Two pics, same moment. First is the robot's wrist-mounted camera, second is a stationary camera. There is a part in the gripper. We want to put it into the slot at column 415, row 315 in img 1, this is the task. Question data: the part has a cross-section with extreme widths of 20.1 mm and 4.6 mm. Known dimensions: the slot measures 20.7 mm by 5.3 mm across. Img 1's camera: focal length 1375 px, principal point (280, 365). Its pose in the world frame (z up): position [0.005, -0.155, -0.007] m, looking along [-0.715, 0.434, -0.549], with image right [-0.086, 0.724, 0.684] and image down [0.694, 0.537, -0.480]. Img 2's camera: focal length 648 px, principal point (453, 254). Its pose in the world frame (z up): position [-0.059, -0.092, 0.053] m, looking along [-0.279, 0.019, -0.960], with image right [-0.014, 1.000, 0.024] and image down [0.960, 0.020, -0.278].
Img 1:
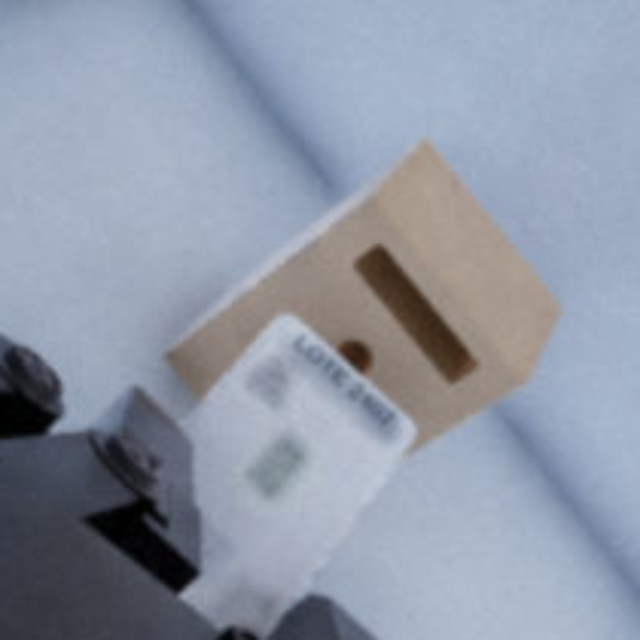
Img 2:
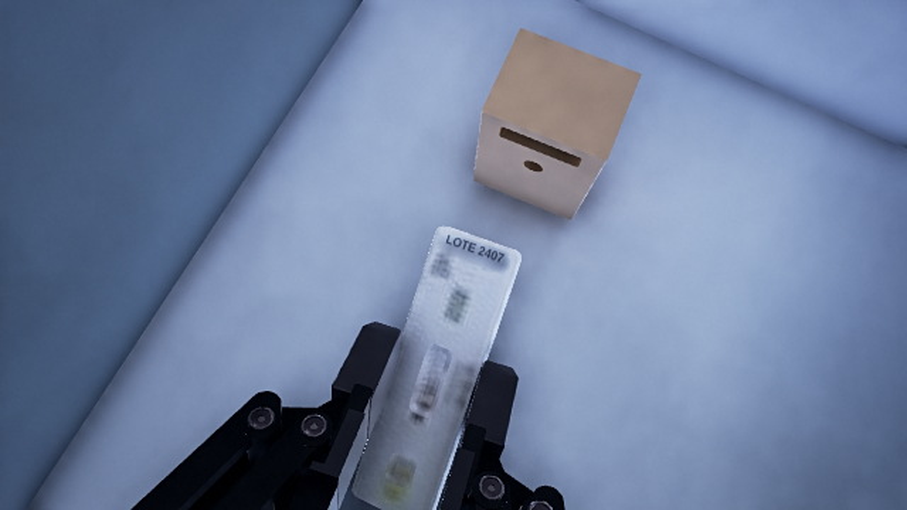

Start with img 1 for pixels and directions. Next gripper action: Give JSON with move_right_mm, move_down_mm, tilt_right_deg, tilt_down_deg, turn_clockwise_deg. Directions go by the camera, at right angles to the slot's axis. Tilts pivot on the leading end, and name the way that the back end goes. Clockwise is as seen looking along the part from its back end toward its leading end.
{"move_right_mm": 0.1, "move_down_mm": 5.2, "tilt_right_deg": 13, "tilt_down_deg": -18, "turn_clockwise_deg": 10}
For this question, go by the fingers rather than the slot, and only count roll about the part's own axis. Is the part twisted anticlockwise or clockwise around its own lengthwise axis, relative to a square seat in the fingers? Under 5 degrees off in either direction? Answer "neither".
Anticlockwise
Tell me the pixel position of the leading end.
(347, 375)
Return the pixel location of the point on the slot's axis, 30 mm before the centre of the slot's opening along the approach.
(341, 424)
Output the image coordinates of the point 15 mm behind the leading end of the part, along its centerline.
(272, 467)
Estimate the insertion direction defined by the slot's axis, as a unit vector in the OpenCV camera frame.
[0.36, -0.43, 0.83]
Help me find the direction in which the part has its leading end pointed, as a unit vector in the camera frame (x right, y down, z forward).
[0.55, -0.64, 0.55]
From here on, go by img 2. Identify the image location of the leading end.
(480, 238)
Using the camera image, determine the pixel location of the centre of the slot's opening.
(539, 147)
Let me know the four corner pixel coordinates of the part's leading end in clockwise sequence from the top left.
(437, 224), (443, 224), (524, 252), (520, 253)
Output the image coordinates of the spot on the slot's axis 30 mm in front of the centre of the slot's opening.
(492, 256)
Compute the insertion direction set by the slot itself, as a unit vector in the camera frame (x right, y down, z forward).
[0.40, -0.88, 0.26]
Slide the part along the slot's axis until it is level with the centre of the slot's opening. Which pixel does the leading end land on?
(526, 134)
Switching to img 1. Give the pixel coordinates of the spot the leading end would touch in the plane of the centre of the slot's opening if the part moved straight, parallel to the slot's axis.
(417, 277)
